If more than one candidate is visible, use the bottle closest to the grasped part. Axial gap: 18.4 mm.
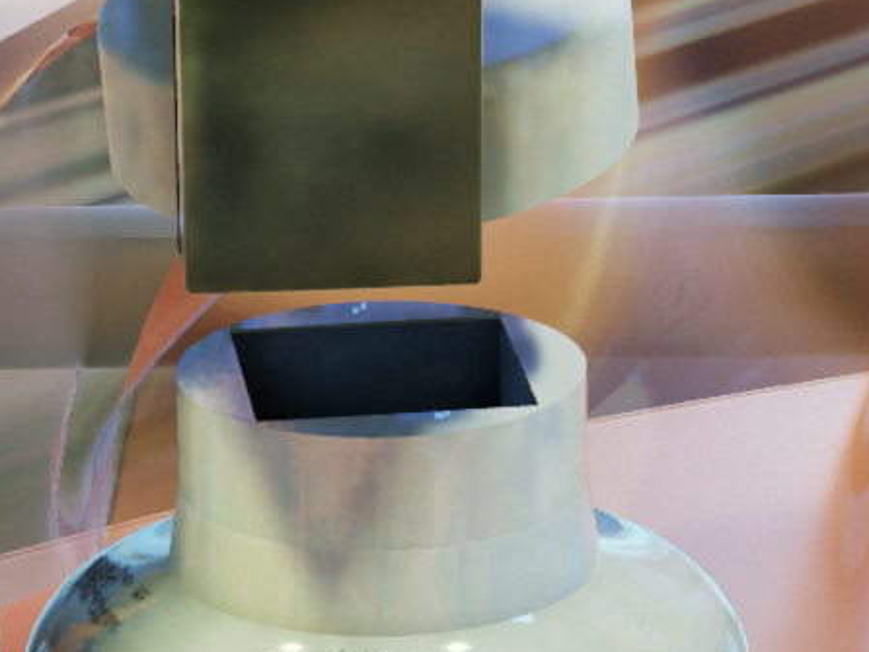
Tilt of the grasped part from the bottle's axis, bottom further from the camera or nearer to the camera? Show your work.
Bottom at (374, 134)
10 mm back along its center line: (363, 9)
If it were straight, that would be at (371, 5)
The difference has a component of 3.4 px nearer to the camera
At about 3.71 px/mm, that's 3.4 / 3.71 = 0.9 mm
Its upper end leans asin(0.9 / 10) = 5° that way, so its bottom points further from the camera
So: Further
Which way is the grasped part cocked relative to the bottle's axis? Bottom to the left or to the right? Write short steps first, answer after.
Bottom at (374, 134)
10 mm back along its center line: (363, 9)
If it were straight, that would be at (371, 5)
The difference has a component of 8.6 px to the left
At about 13.55 px/mm, that's 8.6 / 13.55 = 0.6 mm
Its upper end leans asin(0.6 / 10) = 3° that way, so its bottom points to the right
So: Right
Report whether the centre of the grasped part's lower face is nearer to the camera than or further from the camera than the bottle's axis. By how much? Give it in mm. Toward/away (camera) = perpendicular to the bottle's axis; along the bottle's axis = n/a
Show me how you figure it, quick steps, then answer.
Bottom at (374, 134), bottle at (381, 366)
Gap along the axis ≈ 18.4 mm
Pushed straight on, it lands at (378, 367)
Its miss has a component of 0.3 px nearer to the camera
Scale that way ≈ 4.39 px/mm
Offset = 0.3 / 4.39 = 0.1 mm
So: Nearer, 0.1 mm
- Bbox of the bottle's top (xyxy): [172, 300, 588, 438]
